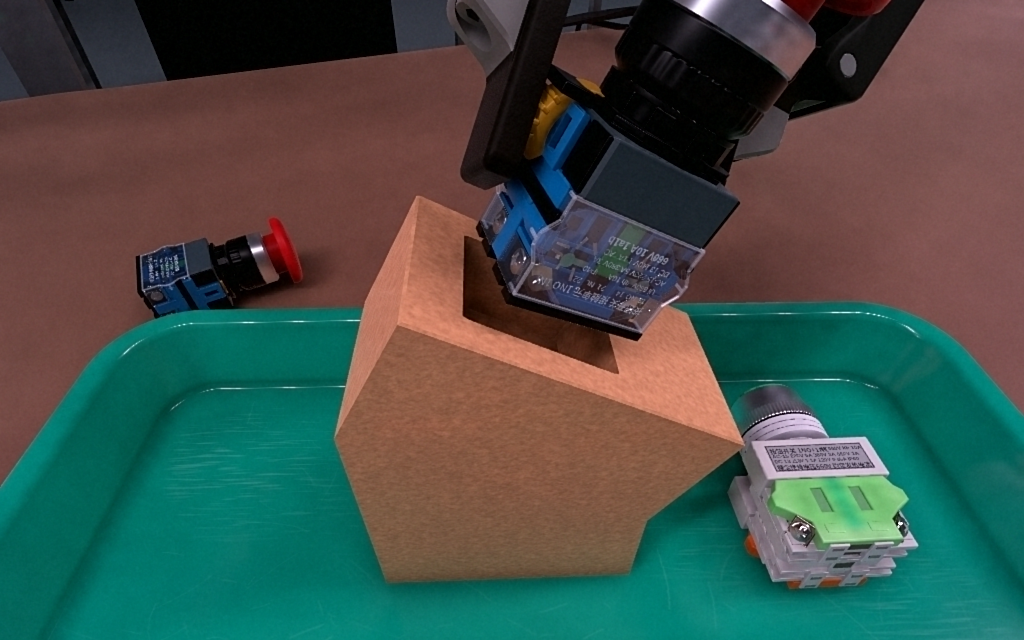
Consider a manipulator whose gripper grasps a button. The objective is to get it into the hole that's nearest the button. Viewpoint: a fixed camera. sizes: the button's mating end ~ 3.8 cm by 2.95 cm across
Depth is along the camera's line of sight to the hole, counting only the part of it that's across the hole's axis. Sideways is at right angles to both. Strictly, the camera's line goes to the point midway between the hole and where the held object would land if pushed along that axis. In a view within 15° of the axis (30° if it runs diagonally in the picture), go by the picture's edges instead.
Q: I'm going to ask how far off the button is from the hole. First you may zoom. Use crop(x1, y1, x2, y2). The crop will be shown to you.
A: crop(420, 0, 1020, 600)
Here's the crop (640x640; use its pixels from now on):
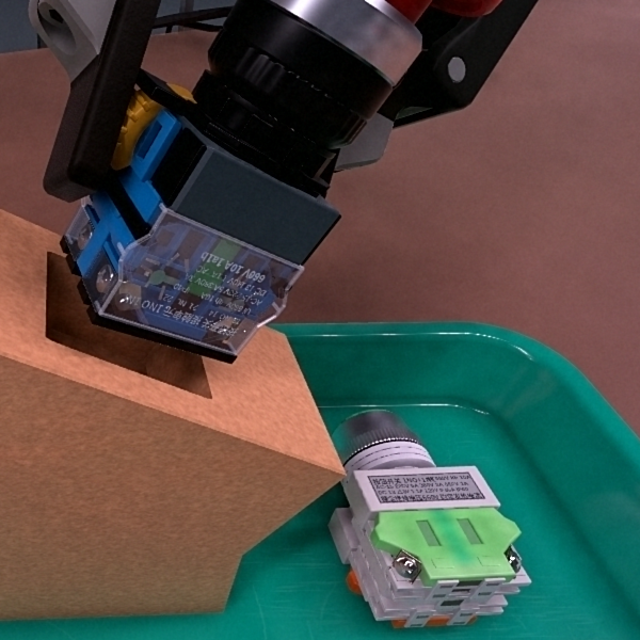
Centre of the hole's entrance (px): (127, 322)
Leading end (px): (143, 303)
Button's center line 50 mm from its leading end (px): (292, 78)
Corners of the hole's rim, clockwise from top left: (47, 249), (189, 310), (213, 400), (45, 338)
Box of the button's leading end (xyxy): [58, 243, 231, 364]
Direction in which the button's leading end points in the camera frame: [-0.47, 0.74, 0.47]
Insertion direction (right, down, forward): [-0.48, 0.67, 0.56]
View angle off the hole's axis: 59 degrees
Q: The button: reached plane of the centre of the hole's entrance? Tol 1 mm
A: No
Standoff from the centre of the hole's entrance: 6.2 mm
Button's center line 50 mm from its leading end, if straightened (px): (303, 88)
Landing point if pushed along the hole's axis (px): (128, 323)
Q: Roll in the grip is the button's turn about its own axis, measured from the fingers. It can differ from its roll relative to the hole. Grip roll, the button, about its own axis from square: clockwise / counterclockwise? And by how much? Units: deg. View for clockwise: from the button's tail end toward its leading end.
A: Counterclockwise, 8 degrees
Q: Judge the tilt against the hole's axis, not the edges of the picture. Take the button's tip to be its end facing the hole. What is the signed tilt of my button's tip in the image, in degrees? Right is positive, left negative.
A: 3°
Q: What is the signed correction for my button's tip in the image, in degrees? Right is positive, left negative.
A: -3°
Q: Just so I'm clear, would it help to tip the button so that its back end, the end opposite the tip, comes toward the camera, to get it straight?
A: Yes
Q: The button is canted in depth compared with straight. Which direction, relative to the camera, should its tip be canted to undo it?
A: Away from the camera
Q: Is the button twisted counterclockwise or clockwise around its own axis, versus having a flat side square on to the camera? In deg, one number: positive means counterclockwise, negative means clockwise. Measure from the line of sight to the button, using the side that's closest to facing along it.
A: 35
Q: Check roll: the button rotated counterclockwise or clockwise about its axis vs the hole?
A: Counterclockwise
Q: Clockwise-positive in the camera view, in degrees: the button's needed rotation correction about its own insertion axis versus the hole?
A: 10°
